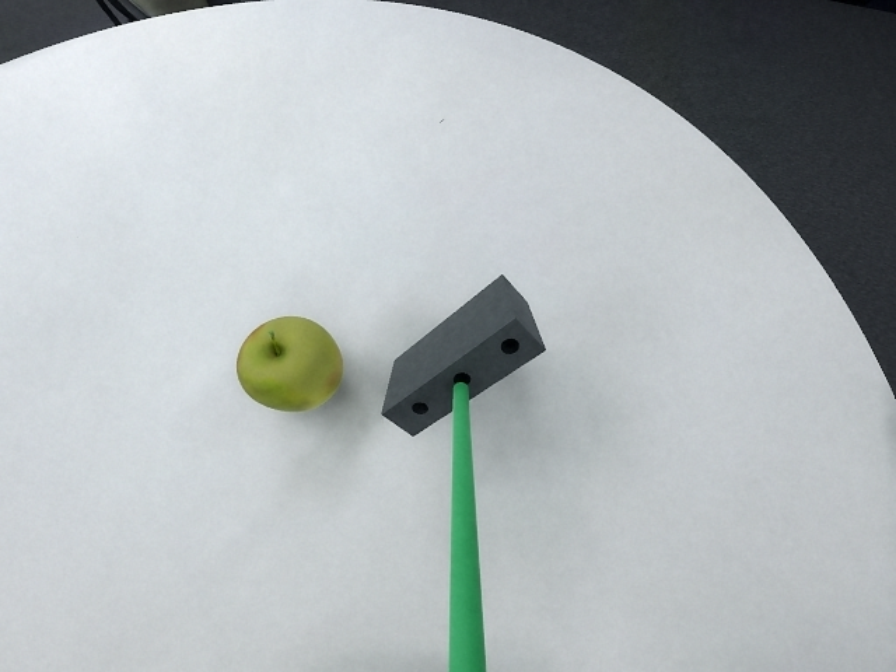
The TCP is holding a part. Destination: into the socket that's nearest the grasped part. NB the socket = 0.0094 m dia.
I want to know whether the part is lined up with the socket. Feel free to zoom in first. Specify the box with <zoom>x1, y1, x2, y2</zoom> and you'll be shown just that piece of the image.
<zoom>390, 340, 530, 480</zoom>
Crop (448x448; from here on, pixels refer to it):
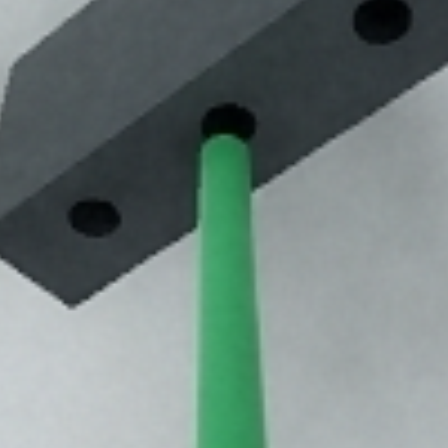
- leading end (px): (224, 156)
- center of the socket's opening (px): (228, 125)
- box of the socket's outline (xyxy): [200, 103, 257, 147]
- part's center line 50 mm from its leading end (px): (229, 365)
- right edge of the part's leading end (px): (249, 155)
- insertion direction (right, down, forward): [0.02, -0.55, 0.84]
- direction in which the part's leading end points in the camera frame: [0.02, -0.36, 0.93]
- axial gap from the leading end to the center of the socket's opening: 6.5 mm
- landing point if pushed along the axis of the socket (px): (224, 129)
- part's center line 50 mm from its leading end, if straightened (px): (230, 428)
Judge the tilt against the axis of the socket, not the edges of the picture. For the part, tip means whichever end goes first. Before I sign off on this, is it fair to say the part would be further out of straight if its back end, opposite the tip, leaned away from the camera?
No
